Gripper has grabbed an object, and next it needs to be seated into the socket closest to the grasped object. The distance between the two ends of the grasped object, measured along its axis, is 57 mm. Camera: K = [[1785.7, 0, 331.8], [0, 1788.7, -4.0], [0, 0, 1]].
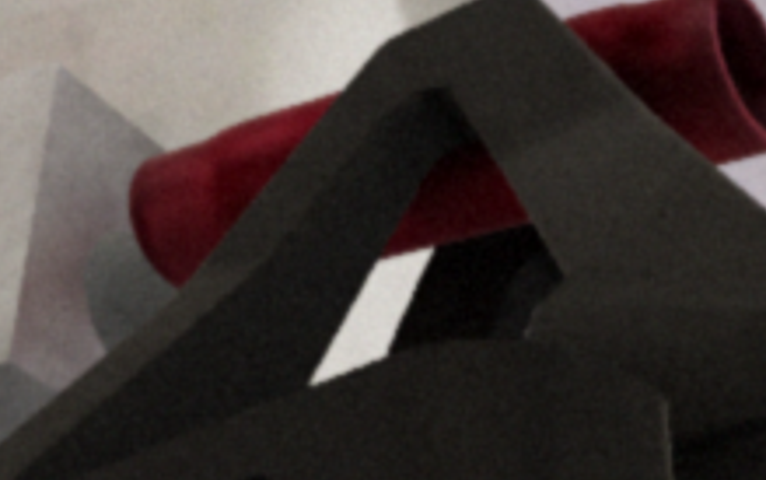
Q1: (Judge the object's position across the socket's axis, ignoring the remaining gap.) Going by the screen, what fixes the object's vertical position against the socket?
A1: Bring it lower
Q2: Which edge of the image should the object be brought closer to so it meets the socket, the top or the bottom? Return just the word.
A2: bottom
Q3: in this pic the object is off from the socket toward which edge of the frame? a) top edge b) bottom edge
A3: a
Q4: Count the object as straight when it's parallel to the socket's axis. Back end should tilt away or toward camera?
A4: away
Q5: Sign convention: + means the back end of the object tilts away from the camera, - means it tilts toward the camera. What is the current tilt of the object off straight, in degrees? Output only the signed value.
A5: -6
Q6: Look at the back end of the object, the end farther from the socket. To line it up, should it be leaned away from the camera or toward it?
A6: Away
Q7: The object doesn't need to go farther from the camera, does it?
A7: No, it doesn't.
